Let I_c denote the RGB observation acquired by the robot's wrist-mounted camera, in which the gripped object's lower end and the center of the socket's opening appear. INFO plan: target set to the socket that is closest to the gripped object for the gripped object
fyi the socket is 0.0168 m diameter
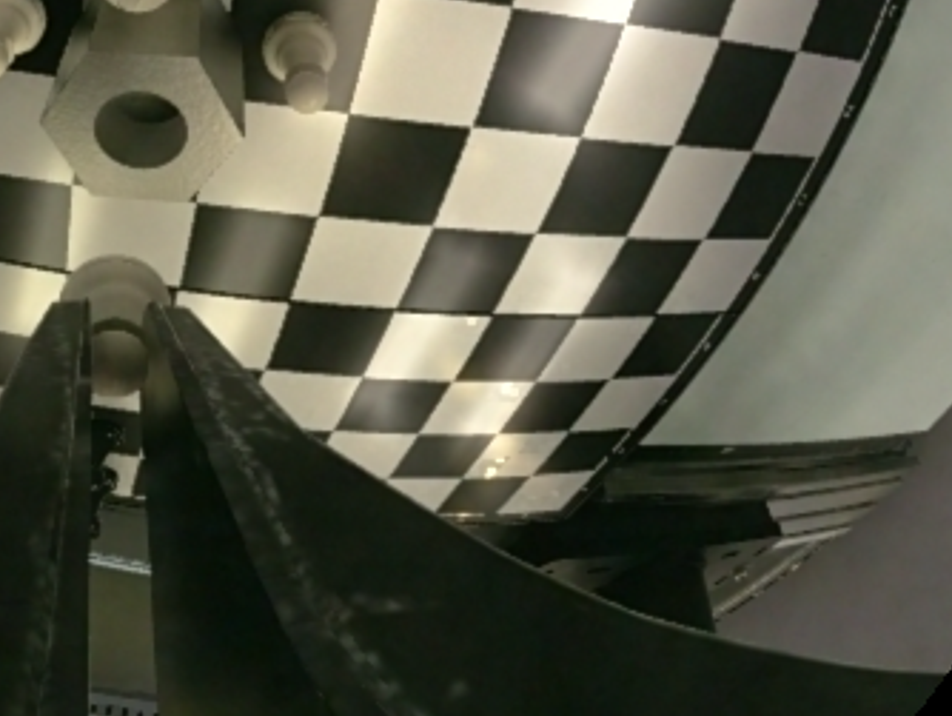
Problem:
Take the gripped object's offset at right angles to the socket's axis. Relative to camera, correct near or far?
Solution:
Near

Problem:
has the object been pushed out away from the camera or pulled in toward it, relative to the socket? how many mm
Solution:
pushed out away from the camera, 4.8 mm

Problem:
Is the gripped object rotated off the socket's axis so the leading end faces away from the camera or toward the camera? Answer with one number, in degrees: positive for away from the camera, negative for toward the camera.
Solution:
27.8

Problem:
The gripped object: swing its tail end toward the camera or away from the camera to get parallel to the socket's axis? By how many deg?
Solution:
away, 27.8 degrees

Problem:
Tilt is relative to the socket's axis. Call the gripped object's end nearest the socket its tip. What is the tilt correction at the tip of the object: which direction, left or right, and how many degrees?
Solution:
Right, 3.6°

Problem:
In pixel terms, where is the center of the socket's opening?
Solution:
(140, 131)

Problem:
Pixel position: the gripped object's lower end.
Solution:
(114, 304)

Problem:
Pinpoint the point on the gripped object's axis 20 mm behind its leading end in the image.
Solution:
(114, 364)

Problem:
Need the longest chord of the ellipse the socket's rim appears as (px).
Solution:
95 px

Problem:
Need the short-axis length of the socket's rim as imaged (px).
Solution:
77 px

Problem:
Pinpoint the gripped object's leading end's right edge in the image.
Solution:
(169, 312)

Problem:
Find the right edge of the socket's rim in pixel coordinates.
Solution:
(187, 139)

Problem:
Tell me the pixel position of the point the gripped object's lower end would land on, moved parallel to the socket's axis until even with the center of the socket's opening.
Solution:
(141, 153)

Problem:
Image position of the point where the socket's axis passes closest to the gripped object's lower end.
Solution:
(113, 282)

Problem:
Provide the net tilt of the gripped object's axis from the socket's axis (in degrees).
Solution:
28.0 degrees
